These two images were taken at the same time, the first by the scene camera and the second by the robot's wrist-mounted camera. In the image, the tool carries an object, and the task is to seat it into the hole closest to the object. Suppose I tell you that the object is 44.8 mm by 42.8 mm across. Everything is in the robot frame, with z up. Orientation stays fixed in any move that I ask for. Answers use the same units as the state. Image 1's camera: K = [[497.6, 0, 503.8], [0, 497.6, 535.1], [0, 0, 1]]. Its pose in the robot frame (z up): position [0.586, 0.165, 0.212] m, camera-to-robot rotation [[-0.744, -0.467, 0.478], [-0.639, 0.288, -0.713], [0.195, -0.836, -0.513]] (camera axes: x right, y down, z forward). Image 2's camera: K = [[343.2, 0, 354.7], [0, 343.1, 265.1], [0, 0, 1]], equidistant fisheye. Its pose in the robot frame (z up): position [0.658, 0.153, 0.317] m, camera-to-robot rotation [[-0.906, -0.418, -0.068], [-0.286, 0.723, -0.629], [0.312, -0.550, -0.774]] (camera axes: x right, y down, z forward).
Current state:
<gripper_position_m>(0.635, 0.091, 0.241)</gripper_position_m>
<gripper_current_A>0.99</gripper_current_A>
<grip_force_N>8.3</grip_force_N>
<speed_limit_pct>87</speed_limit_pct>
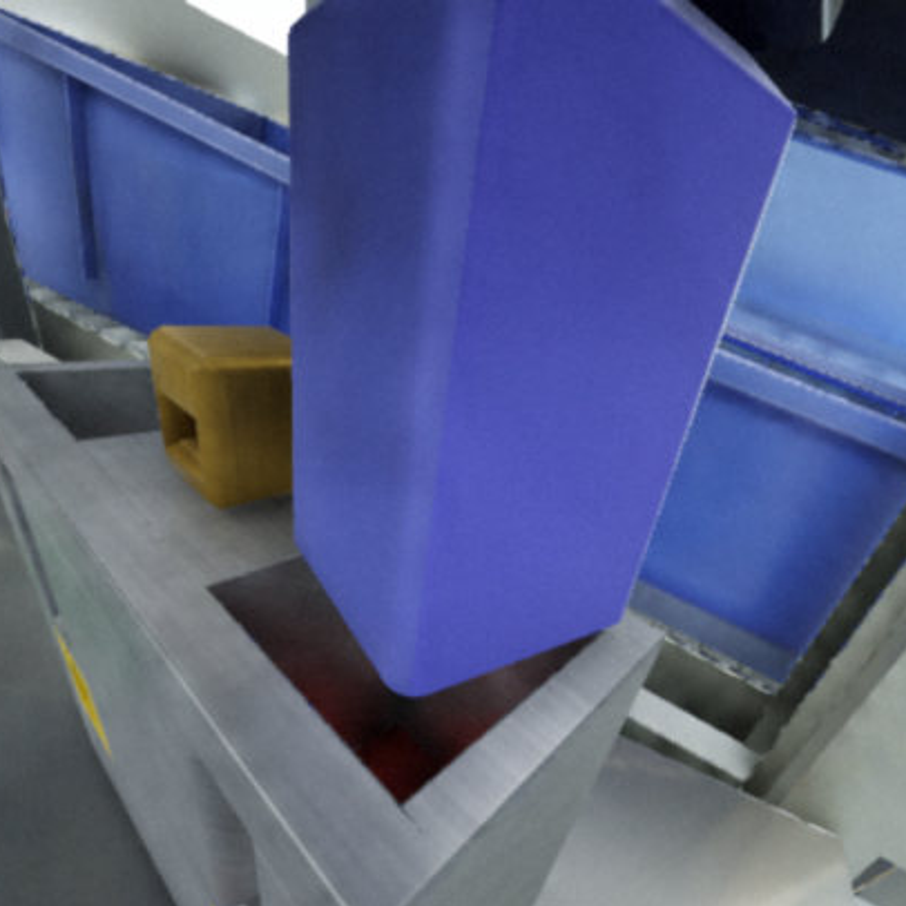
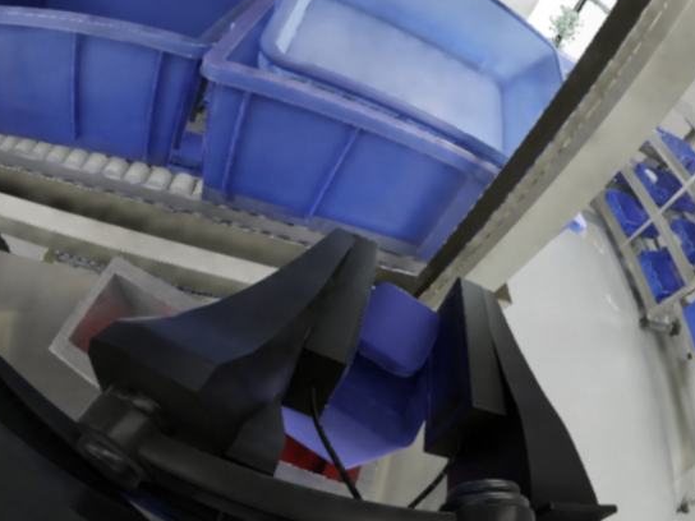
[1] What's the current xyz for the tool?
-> (0.635, 0.091, 0.241)
